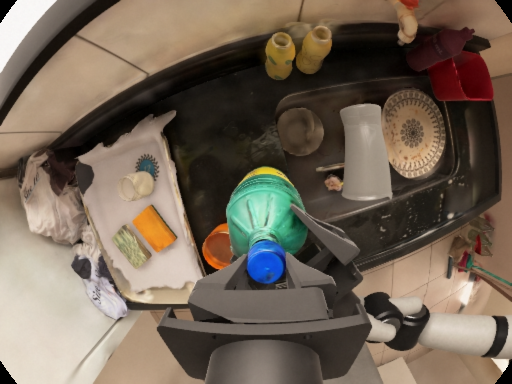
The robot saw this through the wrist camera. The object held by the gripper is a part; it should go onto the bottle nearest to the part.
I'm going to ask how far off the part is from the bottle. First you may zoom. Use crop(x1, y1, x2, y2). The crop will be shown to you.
crop(220, 180, 320, 280)
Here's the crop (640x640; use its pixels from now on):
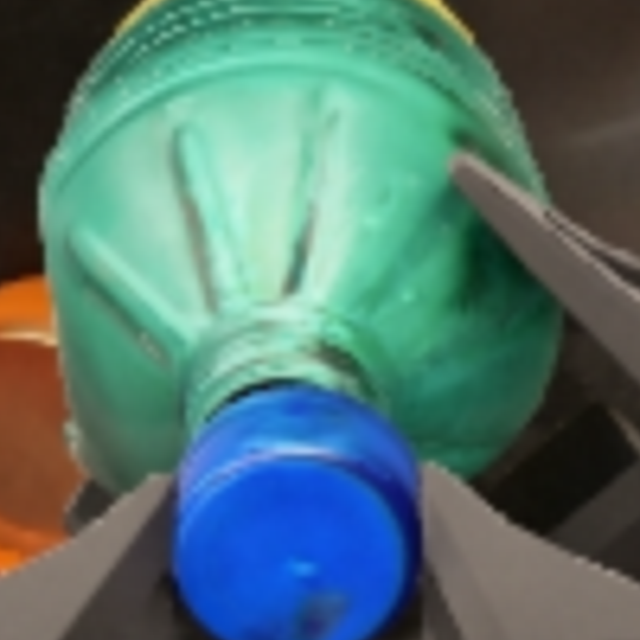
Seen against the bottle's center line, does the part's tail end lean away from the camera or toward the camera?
toward
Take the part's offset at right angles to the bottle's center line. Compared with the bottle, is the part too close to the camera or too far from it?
Too far
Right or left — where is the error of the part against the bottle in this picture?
Right
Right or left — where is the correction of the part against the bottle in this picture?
Left
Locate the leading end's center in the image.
(299, 498)
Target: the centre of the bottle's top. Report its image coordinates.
(286, 461)
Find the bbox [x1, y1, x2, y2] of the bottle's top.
[190, 373, 383, 542]
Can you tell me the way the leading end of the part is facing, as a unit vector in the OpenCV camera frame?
[0.06, -0.11, 0.99]
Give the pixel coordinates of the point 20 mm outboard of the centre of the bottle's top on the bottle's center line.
(284, 531)
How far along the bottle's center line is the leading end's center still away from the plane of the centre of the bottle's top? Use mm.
3.1 mm
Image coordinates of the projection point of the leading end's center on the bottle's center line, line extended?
(286, 471)
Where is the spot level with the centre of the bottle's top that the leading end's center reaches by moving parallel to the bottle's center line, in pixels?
(299, 487)
